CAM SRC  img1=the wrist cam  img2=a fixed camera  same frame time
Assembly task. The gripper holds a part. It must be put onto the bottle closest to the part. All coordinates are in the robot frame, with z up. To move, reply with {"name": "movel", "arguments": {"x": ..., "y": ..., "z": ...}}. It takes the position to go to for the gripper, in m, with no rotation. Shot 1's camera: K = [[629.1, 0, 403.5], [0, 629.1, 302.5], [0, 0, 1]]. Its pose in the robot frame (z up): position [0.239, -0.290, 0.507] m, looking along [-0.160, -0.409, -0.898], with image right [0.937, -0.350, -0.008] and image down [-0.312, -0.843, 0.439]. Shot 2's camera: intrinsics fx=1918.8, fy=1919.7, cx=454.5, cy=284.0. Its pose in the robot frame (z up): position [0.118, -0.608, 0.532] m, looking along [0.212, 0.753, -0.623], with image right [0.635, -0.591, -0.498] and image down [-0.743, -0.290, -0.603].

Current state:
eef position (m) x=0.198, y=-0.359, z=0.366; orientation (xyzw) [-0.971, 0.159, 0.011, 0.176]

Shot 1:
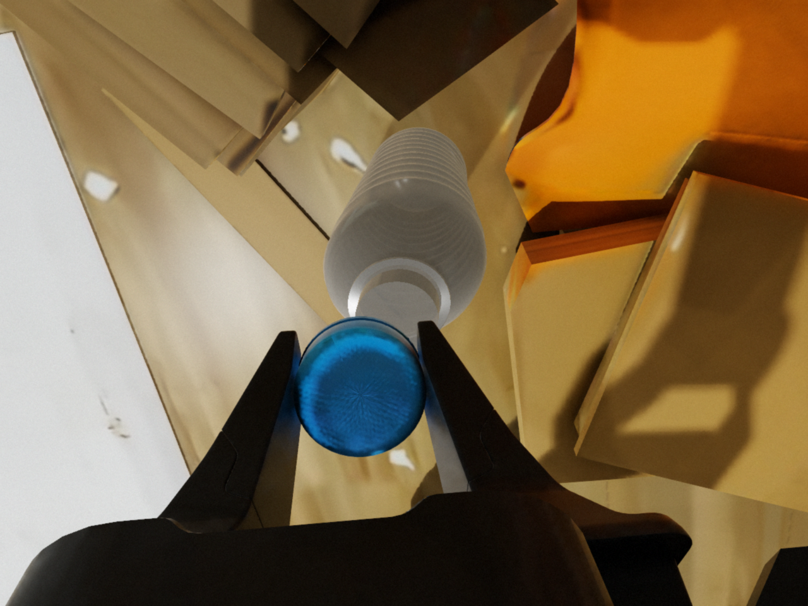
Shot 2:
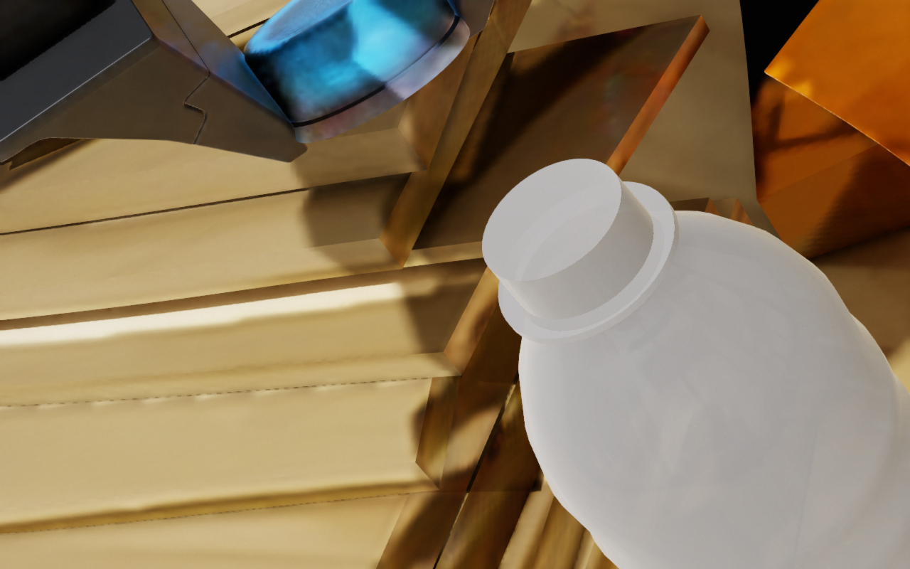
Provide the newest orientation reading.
[-0.971, 0.159, 0.011, 0.176]
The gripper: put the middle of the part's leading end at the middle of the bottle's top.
{"name": "movel", "arguments": {"x": 0.205, "y": -0.365, "z": 0.327}}
